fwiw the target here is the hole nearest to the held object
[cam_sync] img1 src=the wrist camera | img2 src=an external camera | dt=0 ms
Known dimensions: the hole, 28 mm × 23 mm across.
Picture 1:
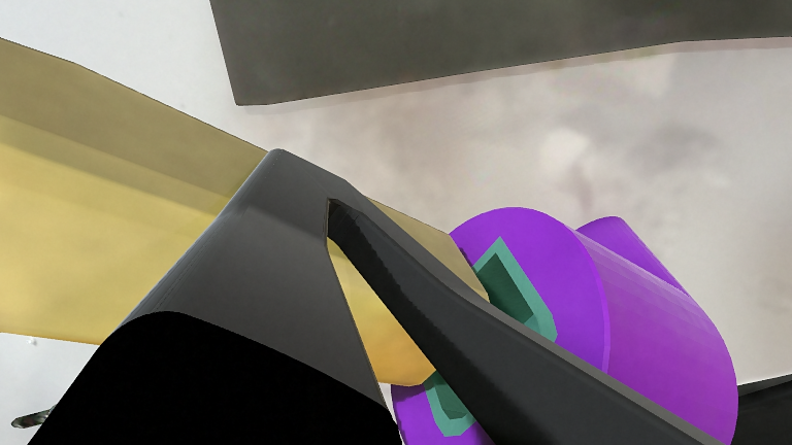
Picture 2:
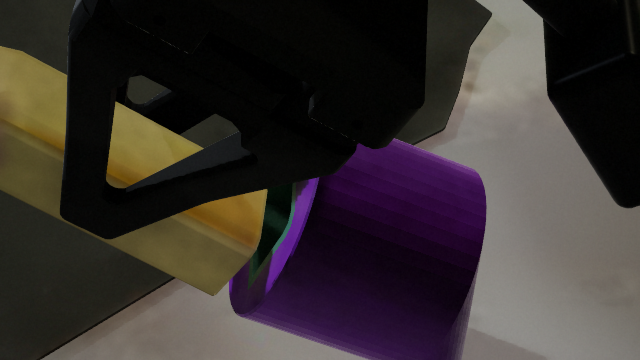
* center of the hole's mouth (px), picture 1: [473, 337]
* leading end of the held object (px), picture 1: [433, 313]
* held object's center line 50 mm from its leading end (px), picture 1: [203, 247]
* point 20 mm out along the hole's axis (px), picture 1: [393, 313]
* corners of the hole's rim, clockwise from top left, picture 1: [495, 252], [549, 339], [449, 430], [417, 337]
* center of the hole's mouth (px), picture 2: [273, 210]
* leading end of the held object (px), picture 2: [243, 236]
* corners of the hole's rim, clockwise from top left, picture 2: [294, 144], [290, 222], [251, 277], [257, 199]
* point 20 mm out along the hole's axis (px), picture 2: [202, 185]
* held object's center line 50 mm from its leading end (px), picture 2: [73, 148]
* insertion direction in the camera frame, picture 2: [0.90, 0.33, 0.29]
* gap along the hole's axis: 4 mm
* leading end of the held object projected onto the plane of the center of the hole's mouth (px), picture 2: [258, 242]
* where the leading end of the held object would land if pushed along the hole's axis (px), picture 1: [447, 318]
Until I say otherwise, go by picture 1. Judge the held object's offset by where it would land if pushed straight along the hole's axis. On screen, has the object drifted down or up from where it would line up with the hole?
Up
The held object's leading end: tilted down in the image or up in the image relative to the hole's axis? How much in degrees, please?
up, 2°
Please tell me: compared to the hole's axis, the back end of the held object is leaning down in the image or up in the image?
down
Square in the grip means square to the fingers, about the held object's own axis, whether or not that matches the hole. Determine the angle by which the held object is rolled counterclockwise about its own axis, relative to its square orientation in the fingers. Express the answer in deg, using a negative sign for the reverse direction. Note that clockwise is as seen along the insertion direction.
-1
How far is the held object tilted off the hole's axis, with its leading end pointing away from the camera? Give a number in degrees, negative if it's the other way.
8
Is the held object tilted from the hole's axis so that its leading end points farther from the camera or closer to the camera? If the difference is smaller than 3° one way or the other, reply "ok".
farther
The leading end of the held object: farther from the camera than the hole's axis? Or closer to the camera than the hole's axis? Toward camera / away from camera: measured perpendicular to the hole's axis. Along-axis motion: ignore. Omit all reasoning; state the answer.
farther
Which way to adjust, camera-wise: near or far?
Near.
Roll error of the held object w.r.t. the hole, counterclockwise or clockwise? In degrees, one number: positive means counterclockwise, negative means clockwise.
1
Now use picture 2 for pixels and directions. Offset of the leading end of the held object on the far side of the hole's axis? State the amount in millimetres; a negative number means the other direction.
3
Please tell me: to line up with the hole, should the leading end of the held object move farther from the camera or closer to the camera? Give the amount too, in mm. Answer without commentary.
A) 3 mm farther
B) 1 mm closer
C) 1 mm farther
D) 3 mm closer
D
